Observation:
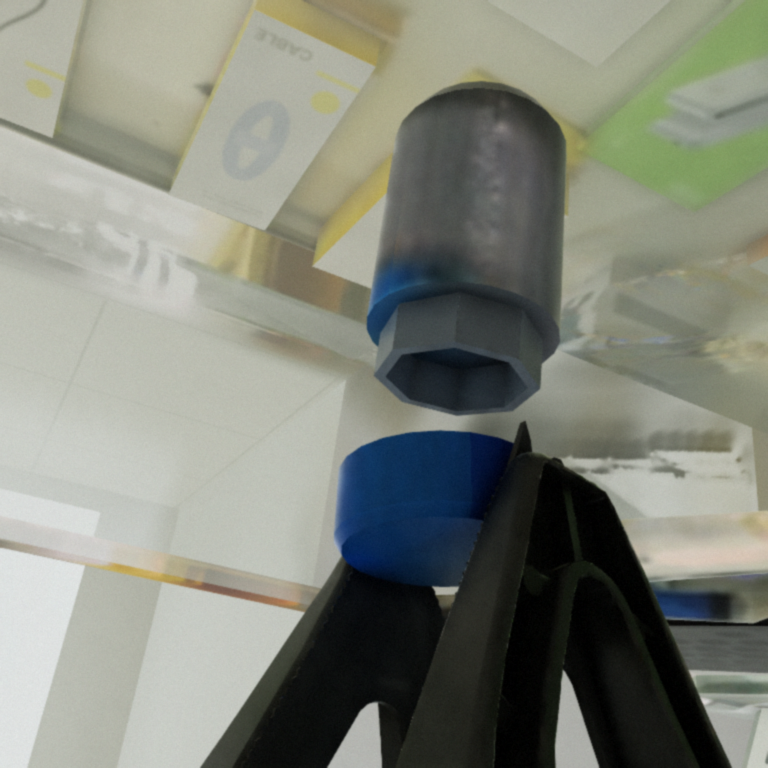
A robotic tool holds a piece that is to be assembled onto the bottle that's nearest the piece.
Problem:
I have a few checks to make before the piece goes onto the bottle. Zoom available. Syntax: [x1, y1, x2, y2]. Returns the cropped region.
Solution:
[290, 250, 680, 640]
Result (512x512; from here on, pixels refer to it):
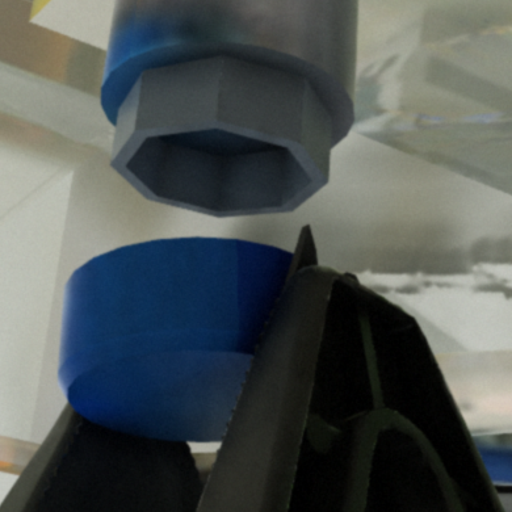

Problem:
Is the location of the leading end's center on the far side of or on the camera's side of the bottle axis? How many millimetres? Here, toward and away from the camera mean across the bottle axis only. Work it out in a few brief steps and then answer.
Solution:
Leading end at (199, 301), bottle at (217, 174)
Gap along the axis ≈ 11.2 mm
Pushed straight on, it lands at (209, 195)
Its miss has a component of 21.3 px away from the camera
Scale that way ≈ 4.38 px/mm
Offset = 21.3 / 4.38 = 4.9 mm
Answer: far side, 4.9 mm

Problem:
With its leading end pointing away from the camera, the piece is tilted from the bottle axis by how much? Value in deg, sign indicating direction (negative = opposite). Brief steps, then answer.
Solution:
If it were straight, the piece would be seen about 71° from end-on
It's seen about 65° from end-on
Its back end leans 71 - 65 = 6° towards the camera, so its leading end points away from the camera
Answer: 6

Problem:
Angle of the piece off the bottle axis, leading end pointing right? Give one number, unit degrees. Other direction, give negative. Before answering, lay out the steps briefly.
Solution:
Leading end at (199, 301)
10 mm back along its center line: (199, 402)
If it were straight, that would be at (188, 405)
The difference has a component of 10.1 px right
At about 11.06 px/mm, that's 10.1 / 11.06 = 0.9 mm
Its back end leans asin(0.9 / 10) = 5° that way, so its leading end points left
Answer: -5

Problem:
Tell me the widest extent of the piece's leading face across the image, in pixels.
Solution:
274 px

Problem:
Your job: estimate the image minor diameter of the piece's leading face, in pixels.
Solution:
117 px

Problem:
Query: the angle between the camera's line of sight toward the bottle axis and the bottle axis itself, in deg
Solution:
64°

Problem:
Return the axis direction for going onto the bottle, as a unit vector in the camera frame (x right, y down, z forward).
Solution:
[0.12, -0.90, 0.43]
